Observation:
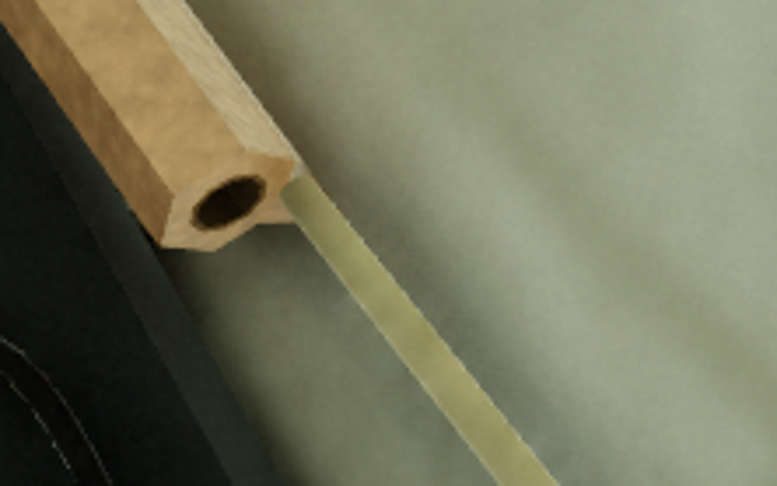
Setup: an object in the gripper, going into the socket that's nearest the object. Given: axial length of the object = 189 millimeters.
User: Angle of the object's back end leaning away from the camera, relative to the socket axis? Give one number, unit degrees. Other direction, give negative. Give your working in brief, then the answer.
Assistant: If it were straight, the object would be seen about 62° from end-on
It's seen about 57° from end-on
Its back end leans 62 - 57 = 5° closer to the camera, so its leading end points farther from the camera
=> -5

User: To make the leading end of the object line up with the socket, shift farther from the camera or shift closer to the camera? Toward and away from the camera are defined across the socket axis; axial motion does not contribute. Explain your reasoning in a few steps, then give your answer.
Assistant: Leading end at (296, 189), socket at (229, 203)
Gap along the axis ≈ 0.7 mm
Pushed straight in, it lands at (292, 185)
Its miss has a component of 20.2 px farther from the camera
Scale that way ≈ 4.57 px/mm
Offset = 20.2 / 4.57 = 4.4 mm
=> Closer

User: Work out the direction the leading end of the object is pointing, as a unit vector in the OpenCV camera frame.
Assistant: [-0.62, -0.73, 0.31]

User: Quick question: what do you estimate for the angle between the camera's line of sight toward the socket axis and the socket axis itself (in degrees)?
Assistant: 61

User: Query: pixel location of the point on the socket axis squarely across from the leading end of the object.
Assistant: (232, 208)

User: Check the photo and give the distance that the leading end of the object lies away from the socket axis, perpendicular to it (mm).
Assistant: 7.9
